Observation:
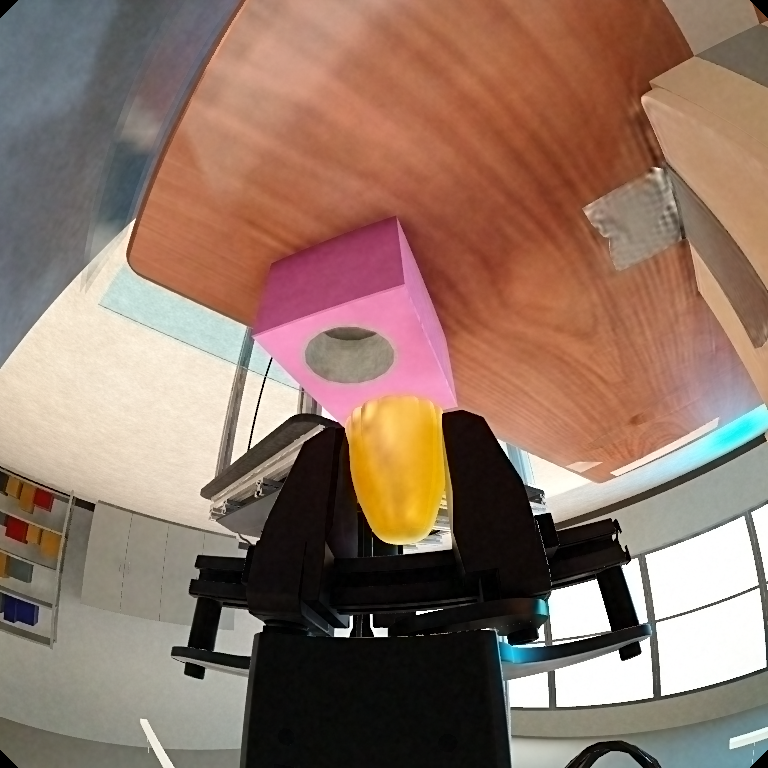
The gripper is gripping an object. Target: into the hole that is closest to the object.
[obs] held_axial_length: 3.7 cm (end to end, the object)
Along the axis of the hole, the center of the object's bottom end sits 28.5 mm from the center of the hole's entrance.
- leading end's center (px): (394, 423)
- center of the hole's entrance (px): (348, 358)
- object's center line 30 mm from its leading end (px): (401, 517)
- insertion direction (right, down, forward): [-0.04, -0.83, 0.56]
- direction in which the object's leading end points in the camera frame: [-0.04, -0.77, 0.63]
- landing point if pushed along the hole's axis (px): (390, 351)
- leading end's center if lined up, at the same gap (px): (347, 429)
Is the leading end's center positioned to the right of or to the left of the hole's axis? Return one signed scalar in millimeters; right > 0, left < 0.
14.8
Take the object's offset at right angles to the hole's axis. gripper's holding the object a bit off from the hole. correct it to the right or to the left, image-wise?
to the left
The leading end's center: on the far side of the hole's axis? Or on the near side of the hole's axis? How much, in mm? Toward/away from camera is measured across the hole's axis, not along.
near side, 3.3 mm
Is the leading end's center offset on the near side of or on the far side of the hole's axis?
near side
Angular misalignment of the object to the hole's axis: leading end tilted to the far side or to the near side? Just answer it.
far side
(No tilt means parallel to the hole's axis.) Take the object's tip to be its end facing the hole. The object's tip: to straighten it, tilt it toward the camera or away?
Toward, by 5°.
